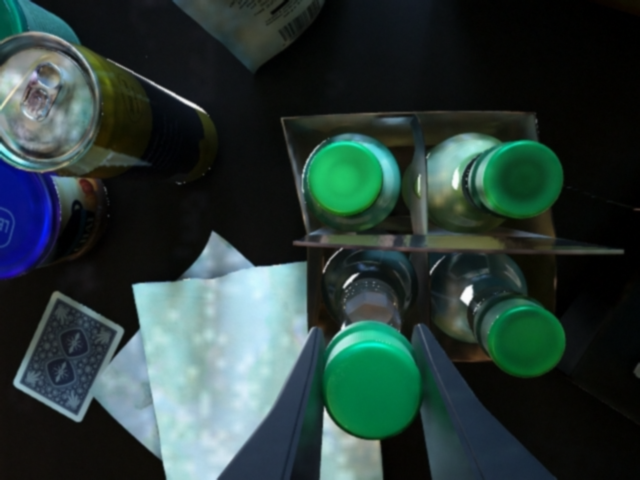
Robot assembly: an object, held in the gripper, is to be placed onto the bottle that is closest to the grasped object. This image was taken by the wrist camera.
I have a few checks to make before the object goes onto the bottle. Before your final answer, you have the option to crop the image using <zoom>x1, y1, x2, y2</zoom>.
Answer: <zoom>260, 240, 460, 440</zoom>
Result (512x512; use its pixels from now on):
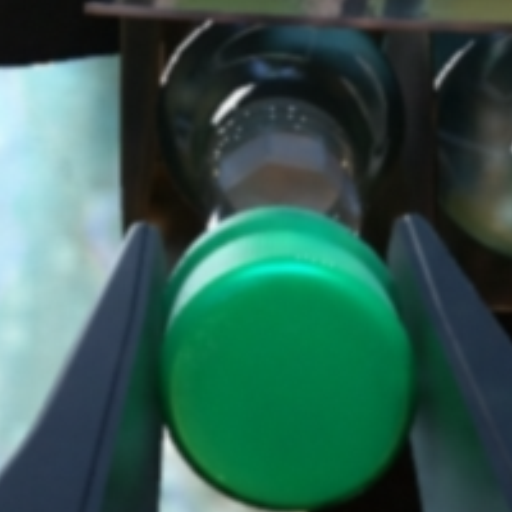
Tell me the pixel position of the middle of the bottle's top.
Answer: [283, 227]
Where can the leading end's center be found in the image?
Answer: [279, 319]
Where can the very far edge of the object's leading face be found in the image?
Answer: [283, 431]
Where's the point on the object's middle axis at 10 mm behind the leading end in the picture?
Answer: [283, 353]
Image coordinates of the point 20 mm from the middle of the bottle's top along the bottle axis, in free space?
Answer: [285, 279]
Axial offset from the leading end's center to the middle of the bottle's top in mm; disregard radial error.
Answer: 28.5 mm
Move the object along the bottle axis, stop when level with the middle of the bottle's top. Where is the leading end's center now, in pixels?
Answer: [278, 239]
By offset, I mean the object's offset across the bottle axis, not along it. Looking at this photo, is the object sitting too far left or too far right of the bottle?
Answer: It's sitting too far left.
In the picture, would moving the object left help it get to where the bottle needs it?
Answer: No
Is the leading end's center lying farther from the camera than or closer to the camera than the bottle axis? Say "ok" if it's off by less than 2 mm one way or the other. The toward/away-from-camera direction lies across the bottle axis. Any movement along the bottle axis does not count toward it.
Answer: ok
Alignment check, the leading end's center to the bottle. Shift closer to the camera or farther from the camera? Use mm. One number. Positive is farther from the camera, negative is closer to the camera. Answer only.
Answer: -1.6
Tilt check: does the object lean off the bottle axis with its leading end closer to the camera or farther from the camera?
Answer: farther
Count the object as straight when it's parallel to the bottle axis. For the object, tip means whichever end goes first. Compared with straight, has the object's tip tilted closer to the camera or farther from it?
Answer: Farther from the camera.
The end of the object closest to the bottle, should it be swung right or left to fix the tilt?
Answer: It should be swung right.
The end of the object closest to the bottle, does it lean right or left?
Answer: It leans left.
